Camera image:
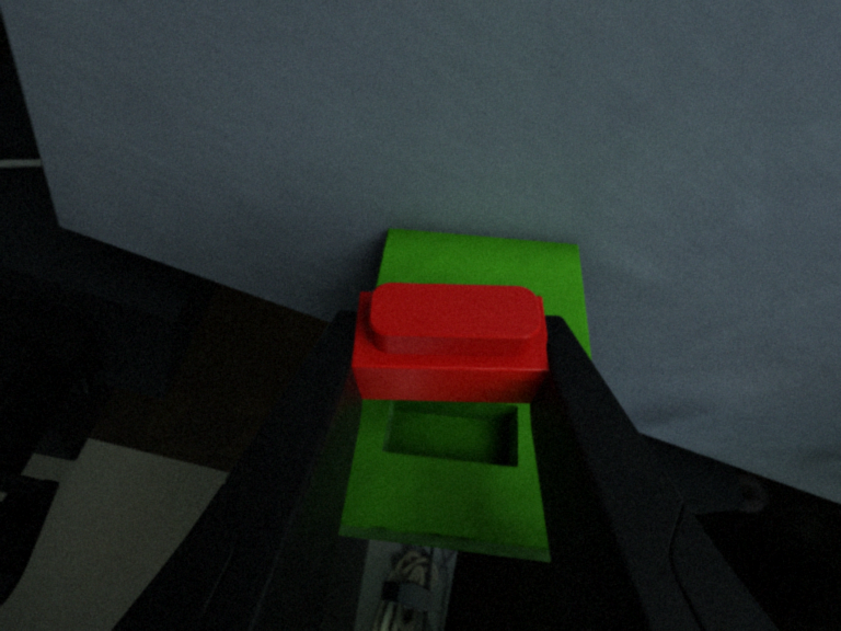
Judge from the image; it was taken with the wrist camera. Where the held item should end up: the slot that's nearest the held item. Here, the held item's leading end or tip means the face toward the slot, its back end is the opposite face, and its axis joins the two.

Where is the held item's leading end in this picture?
(445, 366)
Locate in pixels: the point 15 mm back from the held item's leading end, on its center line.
(449, 330)
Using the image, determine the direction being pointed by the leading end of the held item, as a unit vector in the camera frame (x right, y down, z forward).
[0.00, 0.51, 0.86]
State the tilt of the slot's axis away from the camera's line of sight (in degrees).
20
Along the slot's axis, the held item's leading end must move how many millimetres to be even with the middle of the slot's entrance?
33.6 mm
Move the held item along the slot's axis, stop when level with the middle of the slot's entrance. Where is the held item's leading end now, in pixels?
(438, 425)
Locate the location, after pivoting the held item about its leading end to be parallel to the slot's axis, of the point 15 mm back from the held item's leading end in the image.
(450, 326)
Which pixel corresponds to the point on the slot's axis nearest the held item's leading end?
(463, 369)
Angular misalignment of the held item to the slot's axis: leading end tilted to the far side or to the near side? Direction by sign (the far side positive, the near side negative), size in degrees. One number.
+3
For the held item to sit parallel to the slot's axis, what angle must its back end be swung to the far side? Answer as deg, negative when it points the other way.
+3
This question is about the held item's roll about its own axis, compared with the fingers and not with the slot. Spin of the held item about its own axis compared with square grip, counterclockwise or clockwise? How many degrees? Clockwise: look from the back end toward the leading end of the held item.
1 degree counterclockwise
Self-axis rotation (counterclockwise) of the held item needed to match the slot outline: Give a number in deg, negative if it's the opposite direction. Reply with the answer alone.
-5
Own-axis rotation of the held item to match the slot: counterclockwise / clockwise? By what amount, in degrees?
5 degrees clockwise
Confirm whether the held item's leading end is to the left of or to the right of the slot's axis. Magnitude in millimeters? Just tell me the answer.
3.6 mm left
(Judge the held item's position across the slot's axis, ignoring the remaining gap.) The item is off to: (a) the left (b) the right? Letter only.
a
